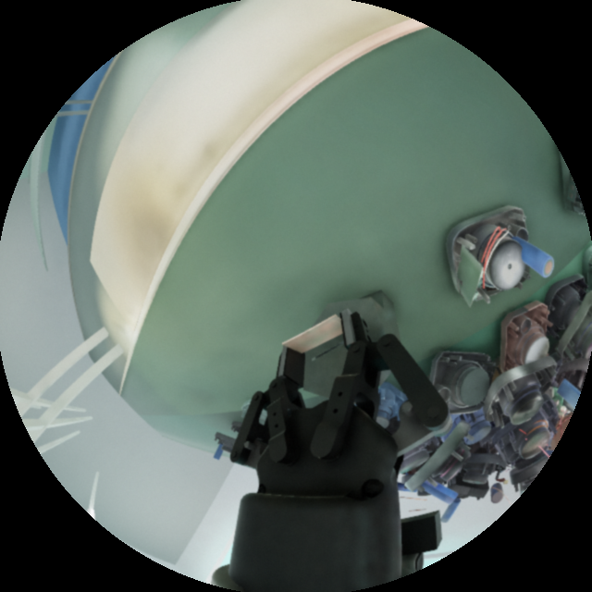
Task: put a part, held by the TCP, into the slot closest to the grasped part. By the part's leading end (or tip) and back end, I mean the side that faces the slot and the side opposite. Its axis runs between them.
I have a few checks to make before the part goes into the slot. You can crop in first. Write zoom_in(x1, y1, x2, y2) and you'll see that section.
zoom_in(270, 300, 370, 400)
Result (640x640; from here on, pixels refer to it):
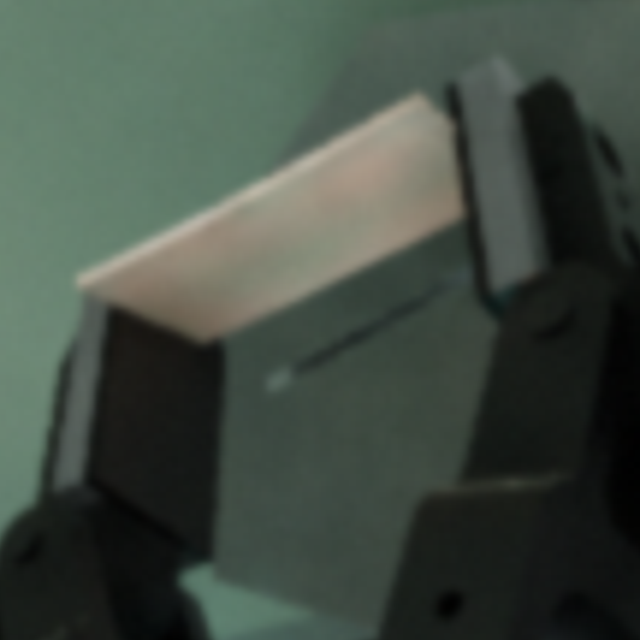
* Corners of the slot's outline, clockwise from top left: [289, 367], [576, 201], [580, 215], [291, 380]

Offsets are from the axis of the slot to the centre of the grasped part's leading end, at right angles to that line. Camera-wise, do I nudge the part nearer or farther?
farther

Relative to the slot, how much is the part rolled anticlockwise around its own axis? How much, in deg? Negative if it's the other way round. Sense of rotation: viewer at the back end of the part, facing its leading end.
-1

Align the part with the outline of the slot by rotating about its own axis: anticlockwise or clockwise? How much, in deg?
1° anticlockwise
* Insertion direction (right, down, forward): [0.74, 0.45, 0.50]
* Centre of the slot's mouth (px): [425, 298]
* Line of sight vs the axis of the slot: 43°
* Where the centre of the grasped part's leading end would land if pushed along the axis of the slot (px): [443, 312]

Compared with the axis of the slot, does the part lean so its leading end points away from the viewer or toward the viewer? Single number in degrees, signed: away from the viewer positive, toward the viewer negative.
8

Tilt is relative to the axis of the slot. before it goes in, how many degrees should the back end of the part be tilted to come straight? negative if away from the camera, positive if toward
-8°
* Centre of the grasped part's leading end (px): [354, 269]
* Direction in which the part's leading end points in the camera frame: [0.66, 0.45, 0.61]
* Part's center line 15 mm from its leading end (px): [285, 232]
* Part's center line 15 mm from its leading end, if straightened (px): [274, 229]
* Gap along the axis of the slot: 19.0 mm
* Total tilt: 8°
